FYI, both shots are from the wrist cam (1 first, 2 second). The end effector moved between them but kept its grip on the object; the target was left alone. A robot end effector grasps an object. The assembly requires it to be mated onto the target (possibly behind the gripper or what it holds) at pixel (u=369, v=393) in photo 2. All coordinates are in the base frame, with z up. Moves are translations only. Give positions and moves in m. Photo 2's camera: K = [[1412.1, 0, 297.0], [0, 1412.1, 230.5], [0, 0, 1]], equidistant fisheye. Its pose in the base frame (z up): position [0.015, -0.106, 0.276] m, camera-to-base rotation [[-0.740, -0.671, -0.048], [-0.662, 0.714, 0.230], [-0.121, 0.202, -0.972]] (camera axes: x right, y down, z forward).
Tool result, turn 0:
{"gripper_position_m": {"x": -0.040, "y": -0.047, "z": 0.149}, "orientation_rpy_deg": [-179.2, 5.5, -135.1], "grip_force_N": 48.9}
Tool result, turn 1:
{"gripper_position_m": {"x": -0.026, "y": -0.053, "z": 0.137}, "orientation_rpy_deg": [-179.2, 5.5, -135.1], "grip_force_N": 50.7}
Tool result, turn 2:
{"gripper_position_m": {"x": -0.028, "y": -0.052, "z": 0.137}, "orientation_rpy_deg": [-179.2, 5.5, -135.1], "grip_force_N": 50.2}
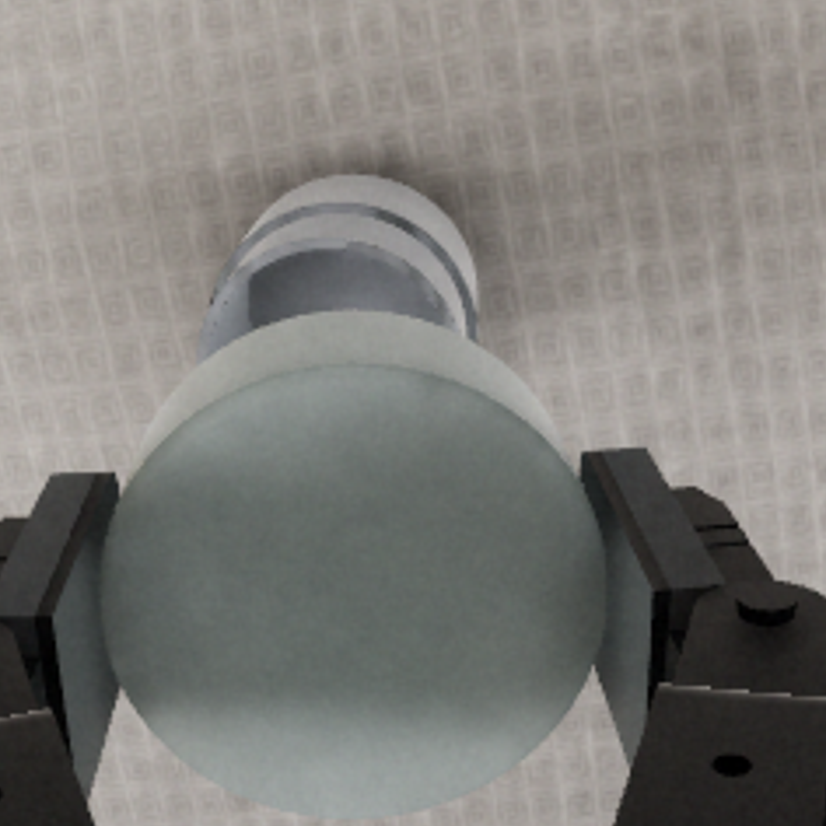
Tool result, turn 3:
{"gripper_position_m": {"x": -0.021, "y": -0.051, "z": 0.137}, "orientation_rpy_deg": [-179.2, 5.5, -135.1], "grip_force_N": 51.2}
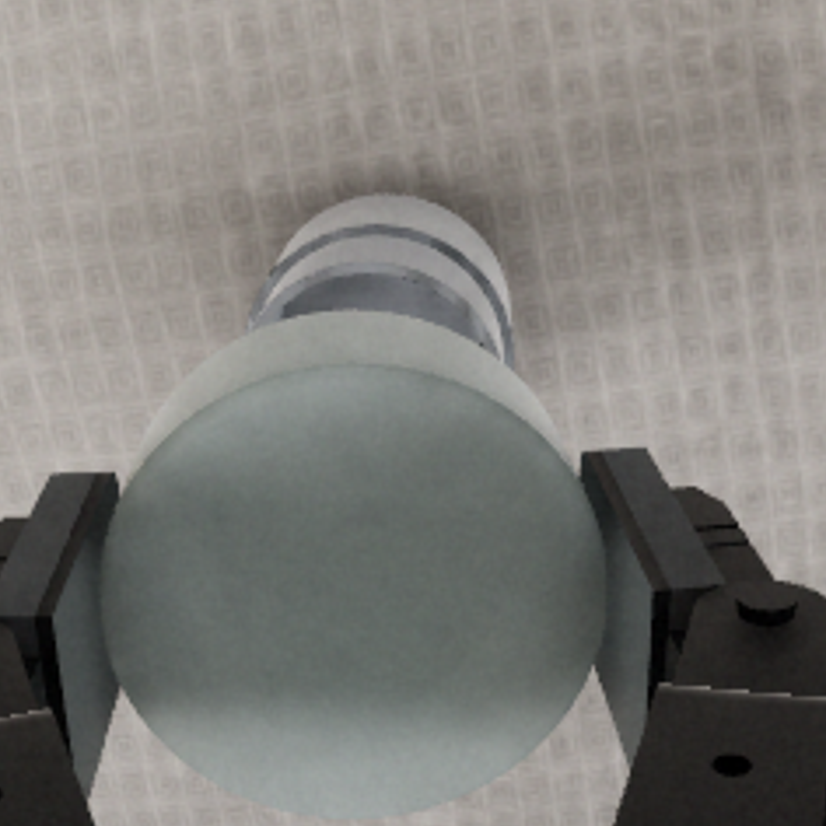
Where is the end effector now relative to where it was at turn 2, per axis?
{"x": 0.007, "y": 0.001, "z": 0.000}

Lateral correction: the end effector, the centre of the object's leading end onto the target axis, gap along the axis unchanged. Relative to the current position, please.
{"x": -0.003, "y": 0.008, "z": 0.000}
